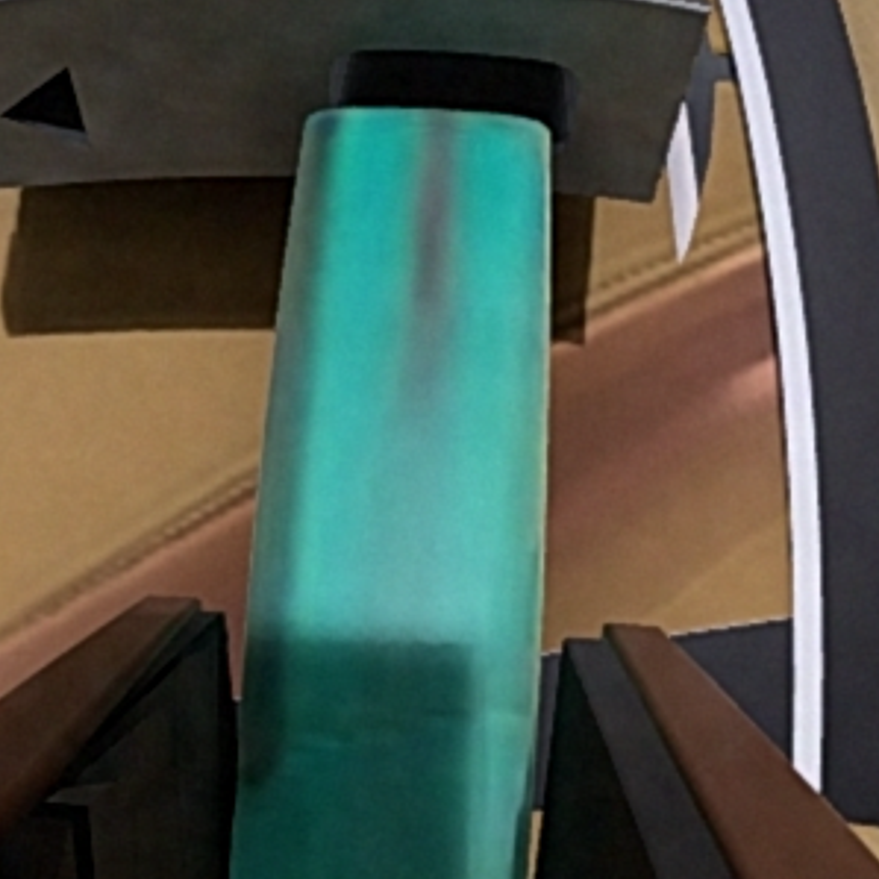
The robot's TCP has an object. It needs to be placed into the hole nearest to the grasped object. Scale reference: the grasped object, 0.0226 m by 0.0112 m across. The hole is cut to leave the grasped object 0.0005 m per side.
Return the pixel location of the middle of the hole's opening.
(453, 103)
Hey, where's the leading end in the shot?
(427, 133)
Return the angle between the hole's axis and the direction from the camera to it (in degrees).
33
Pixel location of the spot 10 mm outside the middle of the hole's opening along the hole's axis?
(449, 163)
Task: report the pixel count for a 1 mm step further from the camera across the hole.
8.3
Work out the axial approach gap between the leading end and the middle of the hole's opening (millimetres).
2
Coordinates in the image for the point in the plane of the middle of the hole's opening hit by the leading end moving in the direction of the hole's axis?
(429, 119)
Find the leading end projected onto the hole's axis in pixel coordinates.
(452, 117)
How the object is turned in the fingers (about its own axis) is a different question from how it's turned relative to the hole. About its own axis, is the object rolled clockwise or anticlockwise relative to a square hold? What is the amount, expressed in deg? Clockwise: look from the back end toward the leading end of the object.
1 degree clockwise
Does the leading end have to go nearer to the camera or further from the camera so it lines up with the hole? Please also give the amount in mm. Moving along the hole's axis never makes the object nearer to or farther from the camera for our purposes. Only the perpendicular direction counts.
2 mm nearer
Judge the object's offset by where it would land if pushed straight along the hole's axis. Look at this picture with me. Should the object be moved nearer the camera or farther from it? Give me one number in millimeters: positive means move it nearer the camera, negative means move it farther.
+2 mm
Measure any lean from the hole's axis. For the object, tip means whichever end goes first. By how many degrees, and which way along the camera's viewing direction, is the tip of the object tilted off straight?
15° toward the camera
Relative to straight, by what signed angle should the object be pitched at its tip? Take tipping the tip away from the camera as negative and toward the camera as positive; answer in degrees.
-15°
